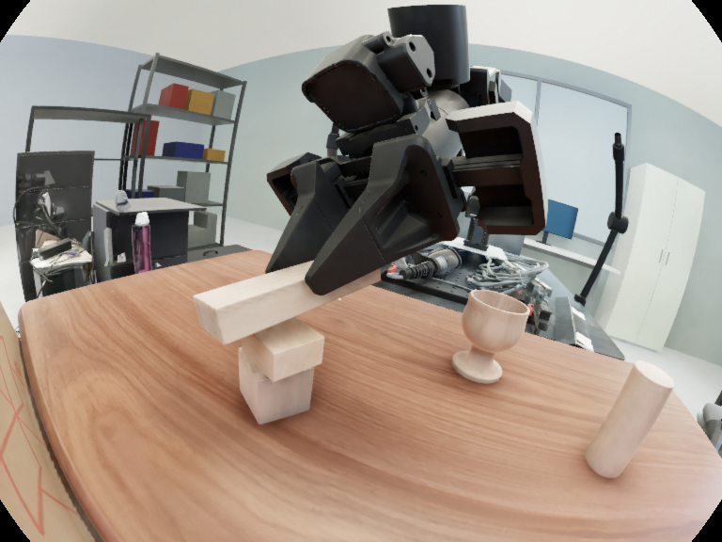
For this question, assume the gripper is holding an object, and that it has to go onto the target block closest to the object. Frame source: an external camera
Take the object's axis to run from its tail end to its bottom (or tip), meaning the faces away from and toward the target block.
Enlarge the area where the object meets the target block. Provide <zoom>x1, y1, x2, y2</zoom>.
<zoom>180, 210, 490, 520</zoom>
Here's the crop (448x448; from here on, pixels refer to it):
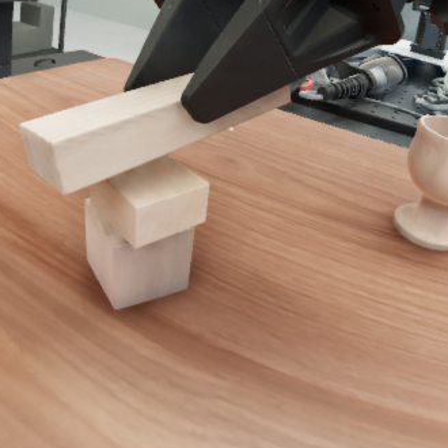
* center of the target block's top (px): x=148, y=173
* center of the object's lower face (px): x=171, y=133
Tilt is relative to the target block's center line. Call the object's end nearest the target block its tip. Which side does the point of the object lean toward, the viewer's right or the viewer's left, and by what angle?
The viewer's right, 15°
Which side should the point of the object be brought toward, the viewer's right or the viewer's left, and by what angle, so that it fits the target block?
The viewer's left, 15°
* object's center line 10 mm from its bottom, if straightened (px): x=174, y=105
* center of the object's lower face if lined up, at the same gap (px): x=150, y=141
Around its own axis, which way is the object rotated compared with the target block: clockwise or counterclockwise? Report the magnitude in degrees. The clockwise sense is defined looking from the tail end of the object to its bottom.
0°
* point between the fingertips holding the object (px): x=164, y=109
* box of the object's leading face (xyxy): [29, 95, 291, 197]
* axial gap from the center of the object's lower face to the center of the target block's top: 11.4 mm
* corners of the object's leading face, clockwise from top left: x=29, y=169, x=236, y=95, x=291, y=102, x=64, y=197
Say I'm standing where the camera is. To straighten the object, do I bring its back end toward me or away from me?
Toward
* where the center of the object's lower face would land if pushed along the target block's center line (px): x=168, y=164
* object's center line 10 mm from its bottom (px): x=166, y=104
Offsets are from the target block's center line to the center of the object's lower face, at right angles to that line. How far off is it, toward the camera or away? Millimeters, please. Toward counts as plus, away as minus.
-7.4 mm
